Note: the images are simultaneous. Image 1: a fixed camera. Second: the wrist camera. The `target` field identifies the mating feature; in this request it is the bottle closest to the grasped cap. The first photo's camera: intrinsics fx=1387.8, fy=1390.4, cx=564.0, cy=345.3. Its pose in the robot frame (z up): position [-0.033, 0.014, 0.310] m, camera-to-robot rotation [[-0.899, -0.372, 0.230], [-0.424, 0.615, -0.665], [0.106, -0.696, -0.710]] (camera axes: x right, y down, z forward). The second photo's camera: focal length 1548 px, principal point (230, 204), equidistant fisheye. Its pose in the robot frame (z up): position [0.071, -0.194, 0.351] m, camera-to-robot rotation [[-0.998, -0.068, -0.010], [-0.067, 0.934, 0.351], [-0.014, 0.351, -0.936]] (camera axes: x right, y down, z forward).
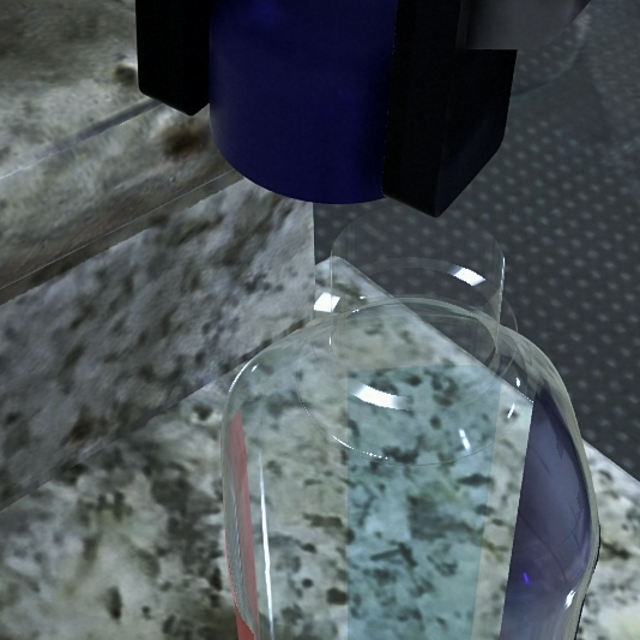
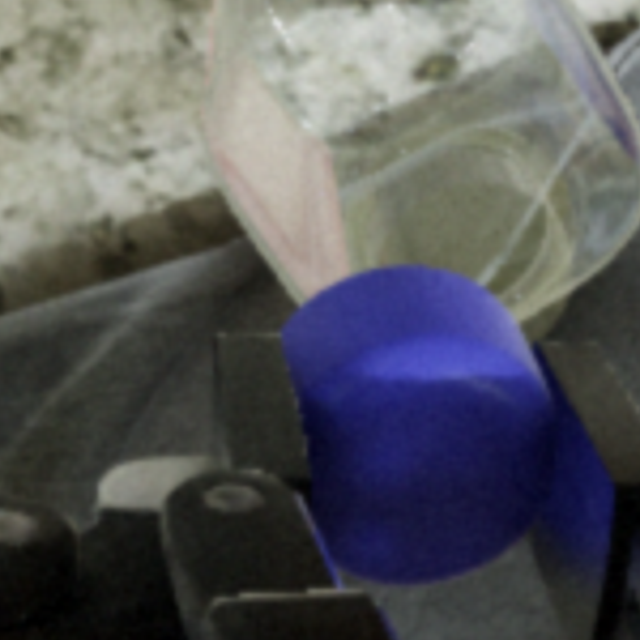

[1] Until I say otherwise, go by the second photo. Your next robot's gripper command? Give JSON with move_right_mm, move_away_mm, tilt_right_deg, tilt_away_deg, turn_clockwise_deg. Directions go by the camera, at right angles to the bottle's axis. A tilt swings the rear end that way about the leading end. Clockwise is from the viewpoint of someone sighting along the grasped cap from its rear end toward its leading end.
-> {"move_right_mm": 12.4, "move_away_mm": -0.7, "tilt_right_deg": -4, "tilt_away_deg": -3, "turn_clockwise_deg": 0}
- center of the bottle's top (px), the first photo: (418, 260)
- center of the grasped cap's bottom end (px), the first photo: (330, 125)
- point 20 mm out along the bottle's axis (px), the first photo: (422, 151)
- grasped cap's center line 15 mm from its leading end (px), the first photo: (335, 33)
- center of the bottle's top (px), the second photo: (474, 277)
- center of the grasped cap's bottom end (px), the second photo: (395, 389)
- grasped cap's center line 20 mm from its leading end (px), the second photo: (425, 483)
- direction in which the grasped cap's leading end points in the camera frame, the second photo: [-0.06, -0.37, 0.93]
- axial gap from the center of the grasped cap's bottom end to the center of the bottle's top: 23 mm
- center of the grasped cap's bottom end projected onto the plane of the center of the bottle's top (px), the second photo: (381, 307)
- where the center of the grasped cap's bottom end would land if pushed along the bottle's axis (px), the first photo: (332, 252)
